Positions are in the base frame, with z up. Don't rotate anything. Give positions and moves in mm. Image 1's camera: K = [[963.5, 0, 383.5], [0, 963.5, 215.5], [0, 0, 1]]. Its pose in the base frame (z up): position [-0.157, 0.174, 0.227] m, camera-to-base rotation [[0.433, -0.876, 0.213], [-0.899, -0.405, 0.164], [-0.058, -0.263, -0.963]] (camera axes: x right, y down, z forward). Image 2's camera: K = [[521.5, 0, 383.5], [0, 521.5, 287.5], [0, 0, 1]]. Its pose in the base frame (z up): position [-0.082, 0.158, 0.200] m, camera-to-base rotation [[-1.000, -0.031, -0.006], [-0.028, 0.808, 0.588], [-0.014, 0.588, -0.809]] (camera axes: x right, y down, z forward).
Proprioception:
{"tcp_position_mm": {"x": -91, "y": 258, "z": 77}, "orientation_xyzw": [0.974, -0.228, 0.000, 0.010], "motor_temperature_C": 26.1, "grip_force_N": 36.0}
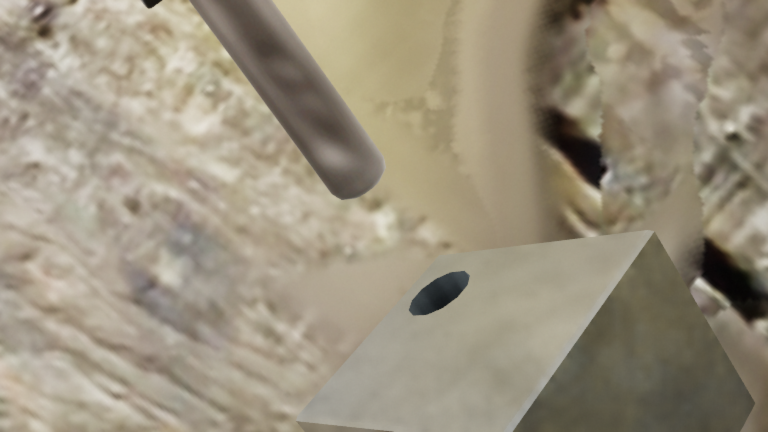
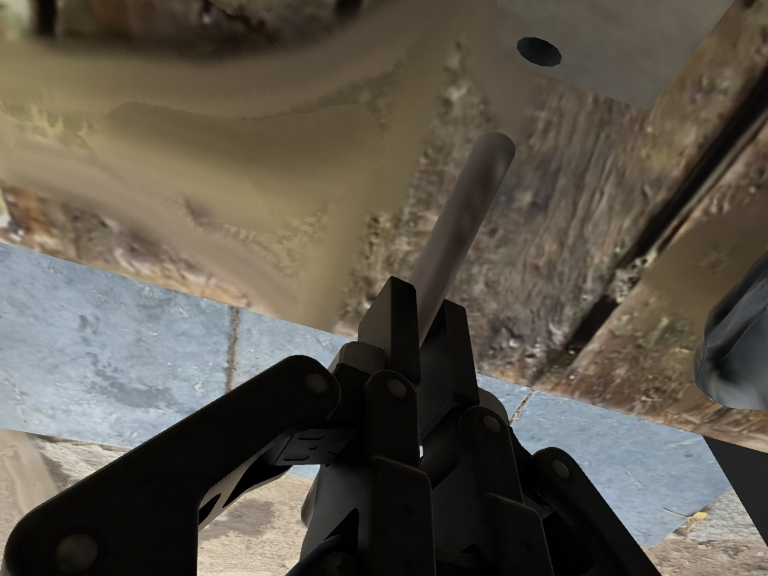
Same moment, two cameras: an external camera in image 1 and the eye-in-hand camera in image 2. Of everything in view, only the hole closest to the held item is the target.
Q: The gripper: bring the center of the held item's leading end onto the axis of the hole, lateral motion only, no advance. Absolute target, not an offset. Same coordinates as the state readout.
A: {"x": -91, "y": 258, "z": 77}
